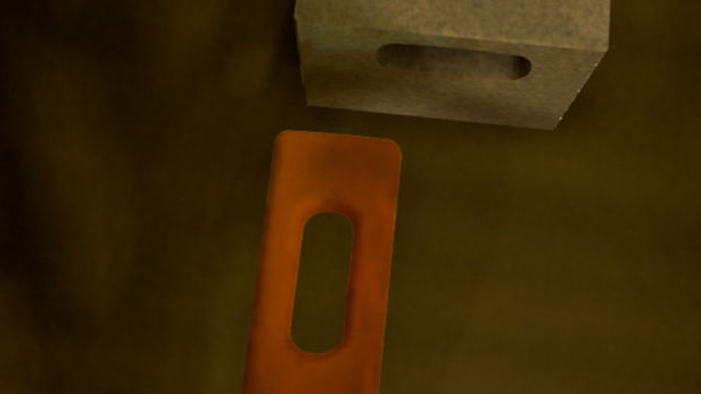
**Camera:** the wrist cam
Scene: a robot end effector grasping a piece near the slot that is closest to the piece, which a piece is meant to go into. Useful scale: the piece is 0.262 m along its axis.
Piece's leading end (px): (338, 137)
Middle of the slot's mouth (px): (453, 61)
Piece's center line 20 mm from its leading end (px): (327, 237)
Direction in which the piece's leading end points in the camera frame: [0.09, -0.86, 0.50]
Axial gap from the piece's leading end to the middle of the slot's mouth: 16.8 mm
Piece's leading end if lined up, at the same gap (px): (445, 149)
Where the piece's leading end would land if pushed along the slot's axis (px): (348, 49)

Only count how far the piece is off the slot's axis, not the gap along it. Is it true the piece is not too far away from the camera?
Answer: Yes

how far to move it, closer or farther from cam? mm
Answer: farther, 0.9 mm

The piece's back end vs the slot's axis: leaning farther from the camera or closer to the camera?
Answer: Closer

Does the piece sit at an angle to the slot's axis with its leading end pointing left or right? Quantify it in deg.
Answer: 1 deg left
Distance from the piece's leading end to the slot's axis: 19.1 mm
